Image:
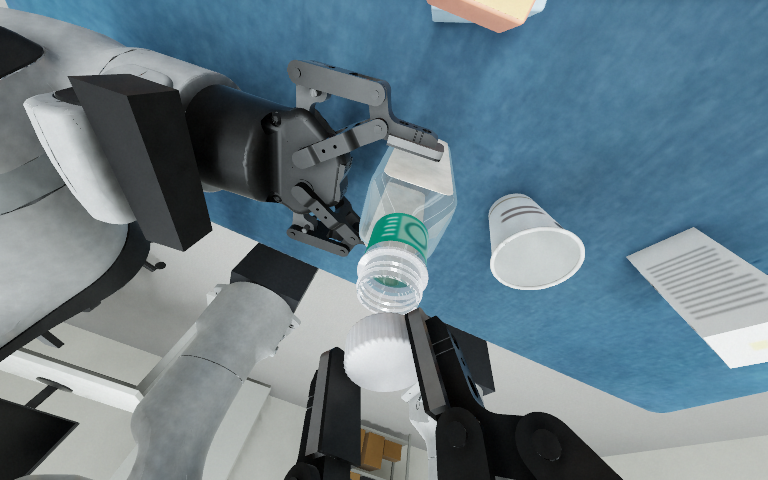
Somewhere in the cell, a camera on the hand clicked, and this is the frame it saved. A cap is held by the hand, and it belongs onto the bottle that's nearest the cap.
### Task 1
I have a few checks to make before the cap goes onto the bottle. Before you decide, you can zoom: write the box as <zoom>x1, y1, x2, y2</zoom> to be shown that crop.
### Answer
<zoom>320, 250, 470, 400</zoom>
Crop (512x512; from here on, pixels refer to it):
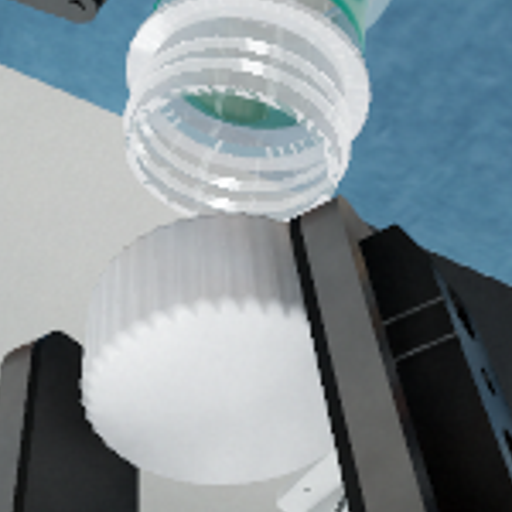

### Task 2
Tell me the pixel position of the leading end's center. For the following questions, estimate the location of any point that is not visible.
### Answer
(224, 309)

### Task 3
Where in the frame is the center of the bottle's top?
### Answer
(230, 163)

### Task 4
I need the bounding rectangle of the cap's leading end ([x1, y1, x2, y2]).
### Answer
[89, 210, 357, 393]

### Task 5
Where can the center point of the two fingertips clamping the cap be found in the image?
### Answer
(208, 349)

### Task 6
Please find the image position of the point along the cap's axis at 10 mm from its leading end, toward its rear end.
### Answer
(227, 375)

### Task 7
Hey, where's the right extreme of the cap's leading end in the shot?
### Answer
(354, 316)

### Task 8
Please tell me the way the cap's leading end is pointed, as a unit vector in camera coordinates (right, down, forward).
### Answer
[-0.04, -0.47, 0.88]

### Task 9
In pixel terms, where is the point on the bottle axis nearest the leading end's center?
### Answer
(213, 244)

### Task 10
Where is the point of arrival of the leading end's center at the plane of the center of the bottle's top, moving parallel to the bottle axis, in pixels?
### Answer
(238, 228)

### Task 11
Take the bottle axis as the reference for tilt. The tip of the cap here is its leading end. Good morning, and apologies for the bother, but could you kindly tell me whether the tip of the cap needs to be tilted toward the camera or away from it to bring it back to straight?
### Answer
Toward

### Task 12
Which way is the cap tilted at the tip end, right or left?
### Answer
Left

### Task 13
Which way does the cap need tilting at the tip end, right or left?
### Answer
Right

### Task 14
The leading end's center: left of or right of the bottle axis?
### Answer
Right

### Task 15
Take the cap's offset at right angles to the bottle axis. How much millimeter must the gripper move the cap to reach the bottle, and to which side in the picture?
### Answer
3 mm to the left

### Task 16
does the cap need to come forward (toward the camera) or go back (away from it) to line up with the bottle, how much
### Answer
forward, 15 mm

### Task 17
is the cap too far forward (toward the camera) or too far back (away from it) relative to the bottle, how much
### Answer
too far back, 15 mm

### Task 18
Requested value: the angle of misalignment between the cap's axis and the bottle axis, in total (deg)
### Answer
15
